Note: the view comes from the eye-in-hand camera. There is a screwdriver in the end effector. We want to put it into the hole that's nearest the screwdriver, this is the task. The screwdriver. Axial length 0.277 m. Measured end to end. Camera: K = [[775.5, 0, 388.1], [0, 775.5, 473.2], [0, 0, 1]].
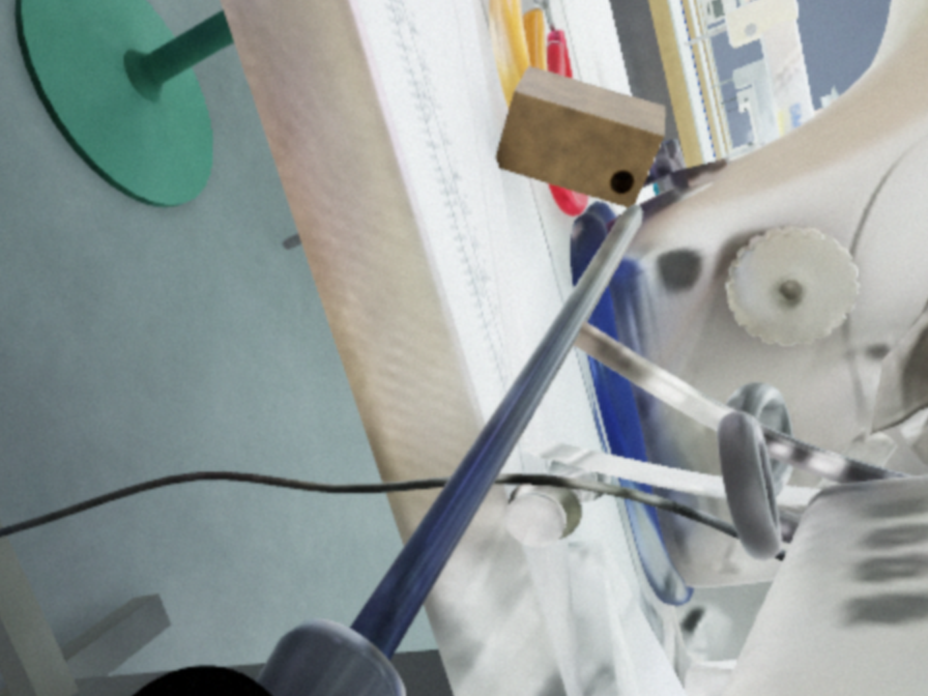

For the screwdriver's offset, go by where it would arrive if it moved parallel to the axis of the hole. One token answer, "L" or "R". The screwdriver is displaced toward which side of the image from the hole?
R
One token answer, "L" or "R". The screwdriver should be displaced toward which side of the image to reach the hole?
L
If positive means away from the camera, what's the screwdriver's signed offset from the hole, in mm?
-1.1 mm
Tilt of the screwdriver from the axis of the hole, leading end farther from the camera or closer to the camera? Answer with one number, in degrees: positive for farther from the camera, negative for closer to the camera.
4
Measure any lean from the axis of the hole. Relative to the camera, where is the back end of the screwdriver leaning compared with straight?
Toward the camera
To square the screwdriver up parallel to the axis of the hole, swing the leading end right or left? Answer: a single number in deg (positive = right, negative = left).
-9
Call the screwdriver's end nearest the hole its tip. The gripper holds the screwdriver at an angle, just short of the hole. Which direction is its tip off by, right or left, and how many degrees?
Right, 9 degrees
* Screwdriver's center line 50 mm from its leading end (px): [600, 264]
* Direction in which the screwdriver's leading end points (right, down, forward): [0.42, -0.54, 0.73]
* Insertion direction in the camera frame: [0.27, -0.62, 0.73]
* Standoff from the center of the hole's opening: 24.1 mm
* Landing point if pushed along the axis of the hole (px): [640, 179]
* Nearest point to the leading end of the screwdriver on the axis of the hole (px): [618, 210]
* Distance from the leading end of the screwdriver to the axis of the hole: 5.7 mm
